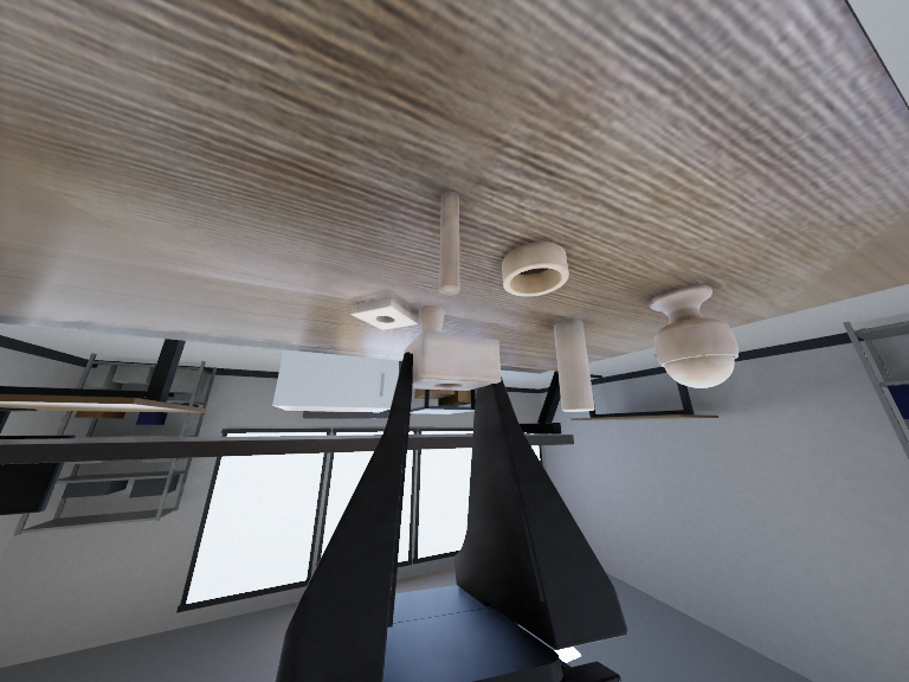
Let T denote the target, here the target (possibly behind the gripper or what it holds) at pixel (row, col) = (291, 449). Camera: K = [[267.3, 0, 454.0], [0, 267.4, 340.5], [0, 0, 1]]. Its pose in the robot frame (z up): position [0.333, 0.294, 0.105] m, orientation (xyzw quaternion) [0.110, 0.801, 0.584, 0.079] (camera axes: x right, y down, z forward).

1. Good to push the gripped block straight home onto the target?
Yes. It's lined up and straight, so slide it straight on.
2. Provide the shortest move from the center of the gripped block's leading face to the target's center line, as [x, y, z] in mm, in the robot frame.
[0.0, 0.4, 0.0]
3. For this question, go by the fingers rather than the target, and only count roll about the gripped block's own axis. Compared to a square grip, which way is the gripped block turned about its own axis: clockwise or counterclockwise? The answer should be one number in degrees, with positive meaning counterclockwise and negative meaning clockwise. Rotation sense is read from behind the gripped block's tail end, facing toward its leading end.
-10
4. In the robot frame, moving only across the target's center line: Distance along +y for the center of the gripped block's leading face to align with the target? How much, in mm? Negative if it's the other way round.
0
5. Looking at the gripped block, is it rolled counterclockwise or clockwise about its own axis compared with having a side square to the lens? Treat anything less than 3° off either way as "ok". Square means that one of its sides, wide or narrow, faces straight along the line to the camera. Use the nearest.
clockwise
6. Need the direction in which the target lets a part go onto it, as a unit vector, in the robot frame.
[0.00, 0.00, -1.00]
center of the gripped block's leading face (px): (449, 345)
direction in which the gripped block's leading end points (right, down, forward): [-0.01, -0.96, 0.29]
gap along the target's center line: 24 mm
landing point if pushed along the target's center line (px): (449, 290)
